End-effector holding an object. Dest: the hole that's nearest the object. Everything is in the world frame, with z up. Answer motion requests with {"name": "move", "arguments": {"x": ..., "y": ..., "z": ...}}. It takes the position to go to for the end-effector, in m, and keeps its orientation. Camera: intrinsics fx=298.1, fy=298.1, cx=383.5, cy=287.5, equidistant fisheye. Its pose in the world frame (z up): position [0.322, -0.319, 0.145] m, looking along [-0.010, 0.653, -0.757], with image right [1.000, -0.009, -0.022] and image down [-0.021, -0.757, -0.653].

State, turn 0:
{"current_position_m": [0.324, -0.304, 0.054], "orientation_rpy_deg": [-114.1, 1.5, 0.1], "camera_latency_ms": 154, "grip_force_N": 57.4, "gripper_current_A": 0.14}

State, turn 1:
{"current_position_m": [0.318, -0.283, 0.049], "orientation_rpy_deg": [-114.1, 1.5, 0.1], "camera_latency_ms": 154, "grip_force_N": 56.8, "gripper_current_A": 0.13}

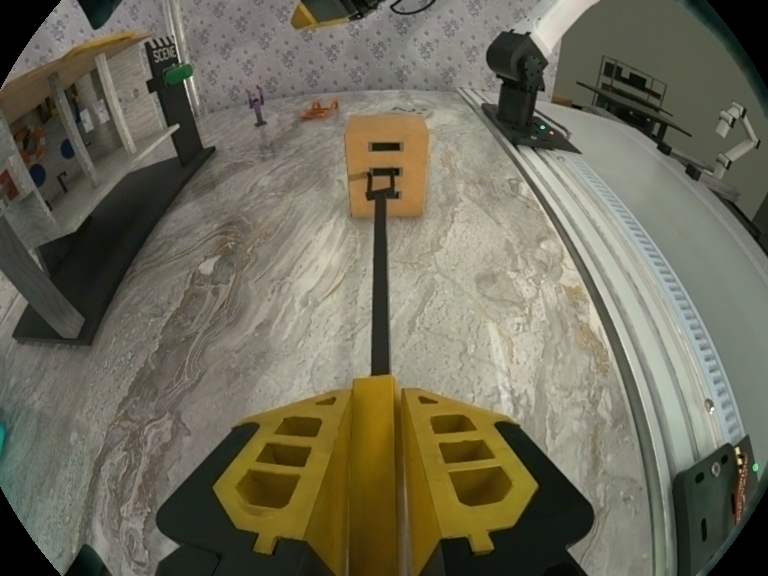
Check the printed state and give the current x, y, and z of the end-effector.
[0.318, -0.283, 0.049]
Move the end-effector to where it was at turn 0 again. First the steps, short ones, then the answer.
Now at [0.318, -0.283, 0.049]
Move by [0.006, -0.021, 0.005]
x: 0.318 + 0.006 = 0.324
y: -0.283 - 0.021 = -0.304
z: 0.049 + 0.005 = 0.054
Answer: {"name": "move", "arguments": {"x": 0.324, "y": -0.304, "z": 0.054}}
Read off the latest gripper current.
0.13 A
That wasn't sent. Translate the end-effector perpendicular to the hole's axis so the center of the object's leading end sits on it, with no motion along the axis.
{"name": "move", "arguments": {"x": 0.322, "y": -0.283, "z": 0.049}}
